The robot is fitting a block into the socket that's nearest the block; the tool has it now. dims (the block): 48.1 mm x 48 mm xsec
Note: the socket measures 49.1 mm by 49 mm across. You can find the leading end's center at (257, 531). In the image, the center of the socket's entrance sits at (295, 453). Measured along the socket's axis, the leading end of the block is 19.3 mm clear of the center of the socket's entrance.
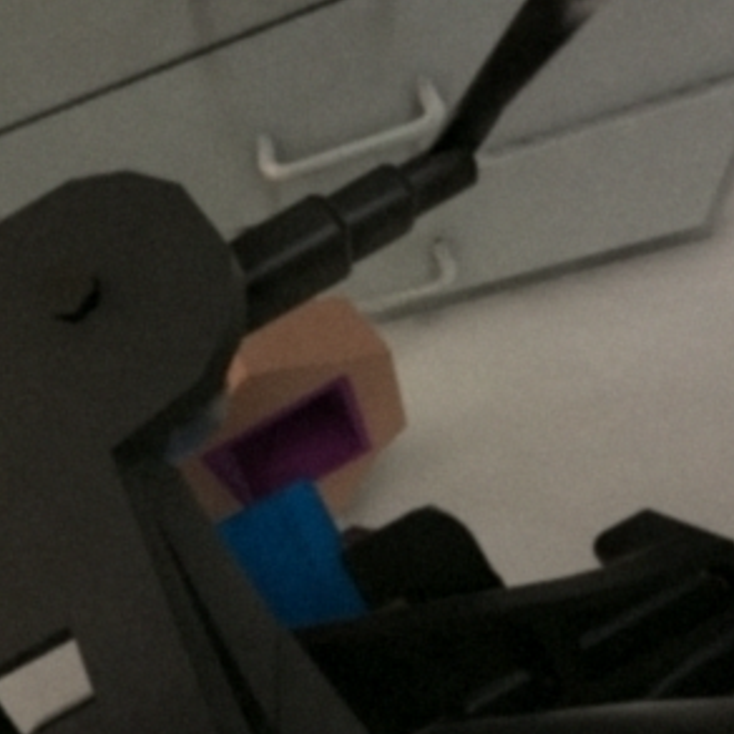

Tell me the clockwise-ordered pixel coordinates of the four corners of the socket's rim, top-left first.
(212, 456), (338, 384), (363, 449), (259, 510)
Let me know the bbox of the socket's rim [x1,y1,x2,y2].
[212, 384, 363, 510]
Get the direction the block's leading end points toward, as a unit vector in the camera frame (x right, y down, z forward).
[-0.40, -0.72, 0.57]
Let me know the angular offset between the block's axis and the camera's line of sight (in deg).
69 deg
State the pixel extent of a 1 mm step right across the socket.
2.7
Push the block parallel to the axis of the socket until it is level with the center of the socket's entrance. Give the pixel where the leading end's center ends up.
(238, 488)
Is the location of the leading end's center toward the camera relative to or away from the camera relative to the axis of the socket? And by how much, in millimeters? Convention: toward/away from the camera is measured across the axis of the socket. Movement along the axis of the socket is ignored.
Away, 3.5 mm
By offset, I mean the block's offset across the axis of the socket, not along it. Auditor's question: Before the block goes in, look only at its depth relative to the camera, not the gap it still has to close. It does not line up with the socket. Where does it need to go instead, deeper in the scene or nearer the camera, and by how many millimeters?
Nearer the camera, 3.5 mm
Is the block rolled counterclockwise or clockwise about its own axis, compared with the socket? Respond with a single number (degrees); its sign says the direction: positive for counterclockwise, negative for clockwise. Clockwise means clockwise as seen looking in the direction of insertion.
-5
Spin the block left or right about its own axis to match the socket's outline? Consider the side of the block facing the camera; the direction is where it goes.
Left
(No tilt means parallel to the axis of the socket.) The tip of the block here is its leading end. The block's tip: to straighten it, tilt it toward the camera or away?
Away, by 5°.
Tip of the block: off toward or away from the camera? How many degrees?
Toward, 5°
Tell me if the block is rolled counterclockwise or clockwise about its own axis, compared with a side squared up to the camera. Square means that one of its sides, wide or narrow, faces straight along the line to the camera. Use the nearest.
Counterclockwise
